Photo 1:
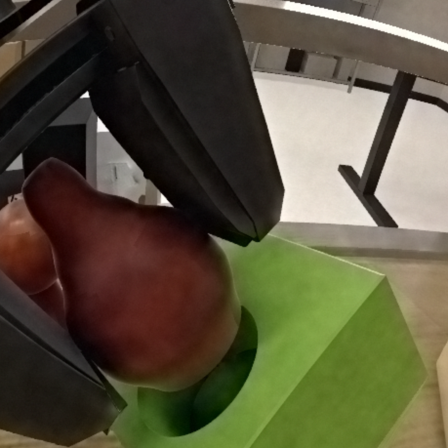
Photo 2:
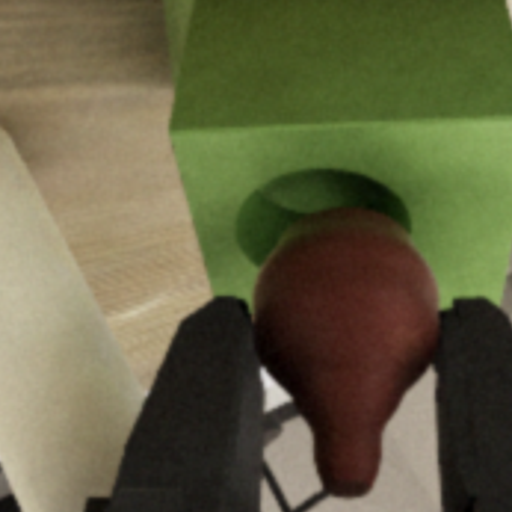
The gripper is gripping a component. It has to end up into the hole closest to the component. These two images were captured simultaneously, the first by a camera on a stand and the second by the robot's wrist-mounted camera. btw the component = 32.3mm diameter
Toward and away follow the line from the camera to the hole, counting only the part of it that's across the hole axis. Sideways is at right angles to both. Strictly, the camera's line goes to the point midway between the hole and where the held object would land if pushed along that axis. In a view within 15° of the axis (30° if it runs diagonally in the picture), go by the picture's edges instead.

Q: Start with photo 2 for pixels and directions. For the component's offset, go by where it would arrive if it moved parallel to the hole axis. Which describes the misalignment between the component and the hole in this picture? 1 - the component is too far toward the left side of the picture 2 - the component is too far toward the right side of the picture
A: 2
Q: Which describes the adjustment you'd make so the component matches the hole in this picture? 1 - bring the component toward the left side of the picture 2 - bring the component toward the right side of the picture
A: 1
